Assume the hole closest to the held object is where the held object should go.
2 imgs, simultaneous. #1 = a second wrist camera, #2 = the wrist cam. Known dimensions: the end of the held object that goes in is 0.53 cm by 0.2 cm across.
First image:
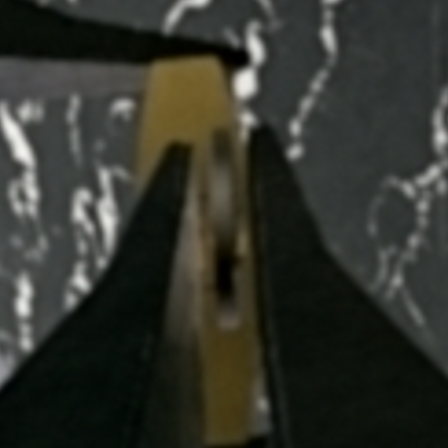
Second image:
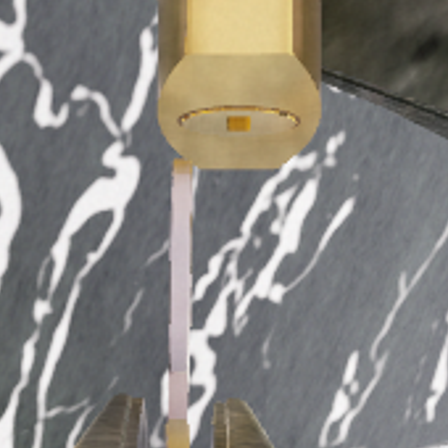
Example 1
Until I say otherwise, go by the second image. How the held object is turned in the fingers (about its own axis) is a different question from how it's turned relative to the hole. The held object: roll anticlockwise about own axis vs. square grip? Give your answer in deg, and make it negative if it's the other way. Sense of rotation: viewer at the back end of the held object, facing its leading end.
1
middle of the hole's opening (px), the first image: x=197, y=242
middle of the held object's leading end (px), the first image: x=237, y=237
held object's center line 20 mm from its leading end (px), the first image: x=230, y=232
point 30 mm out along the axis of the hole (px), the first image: x=175, y=227
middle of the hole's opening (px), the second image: x=238, y=123
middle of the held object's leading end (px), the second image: x=182, y=160
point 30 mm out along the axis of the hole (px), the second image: x=237, y=435
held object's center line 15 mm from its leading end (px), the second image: x=179, y=314
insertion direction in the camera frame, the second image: [0.01, -0.99, 0.13]
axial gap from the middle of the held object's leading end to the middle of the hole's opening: 3.6 mm
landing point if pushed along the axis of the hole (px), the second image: x=182, y=123
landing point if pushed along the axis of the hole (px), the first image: x=238, y=239

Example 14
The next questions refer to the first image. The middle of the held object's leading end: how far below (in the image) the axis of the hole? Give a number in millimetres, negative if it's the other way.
-0.4
